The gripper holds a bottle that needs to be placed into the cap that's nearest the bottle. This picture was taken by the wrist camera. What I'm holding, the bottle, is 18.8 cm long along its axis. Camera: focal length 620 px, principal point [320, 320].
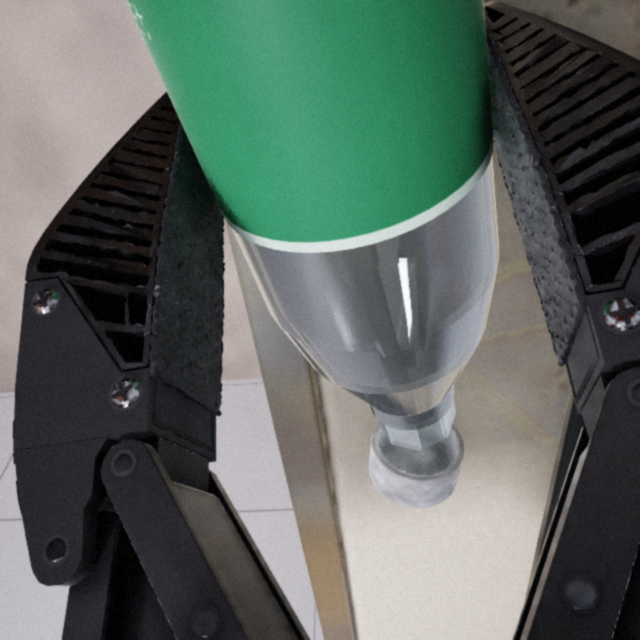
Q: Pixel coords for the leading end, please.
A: [416, 417]
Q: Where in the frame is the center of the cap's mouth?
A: [417, 441]
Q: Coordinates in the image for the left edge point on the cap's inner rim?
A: [377, 433]
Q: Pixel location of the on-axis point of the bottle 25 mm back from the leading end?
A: [403, 367]
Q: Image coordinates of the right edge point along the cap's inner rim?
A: [458, 449]
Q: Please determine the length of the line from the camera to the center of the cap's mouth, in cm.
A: 19.9 cm
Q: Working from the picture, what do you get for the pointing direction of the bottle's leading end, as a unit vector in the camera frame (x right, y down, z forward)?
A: [0.25, 0.68, 0.69]
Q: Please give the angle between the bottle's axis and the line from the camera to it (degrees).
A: 35
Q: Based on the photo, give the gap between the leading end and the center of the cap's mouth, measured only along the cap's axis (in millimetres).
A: 6.9
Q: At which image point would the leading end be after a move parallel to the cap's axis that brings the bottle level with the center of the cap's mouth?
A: [414, 432]
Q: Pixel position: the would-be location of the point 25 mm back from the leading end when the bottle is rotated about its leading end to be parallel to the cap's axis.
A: [426, 359]
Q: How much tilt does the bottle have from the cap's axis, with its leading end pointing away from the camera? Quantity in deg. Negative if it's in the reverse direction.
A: +9
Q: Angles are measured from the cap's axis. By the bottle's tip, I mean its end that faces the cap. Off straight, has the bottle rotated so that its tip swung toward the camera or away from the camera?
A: Away from the camera
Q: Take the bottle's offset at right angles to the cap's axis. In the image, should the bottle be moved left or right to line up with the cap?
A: Right
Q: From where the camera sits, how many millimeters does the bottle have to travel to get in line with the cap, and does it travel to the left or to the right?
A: 1.4 mm, to the right
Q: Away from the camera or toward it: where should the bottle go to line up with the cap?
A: Toward it
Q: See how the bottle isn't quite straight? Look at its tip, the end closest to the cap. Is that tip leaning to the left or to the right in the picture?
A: Right
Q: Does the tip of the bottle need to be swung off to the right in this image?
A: No.
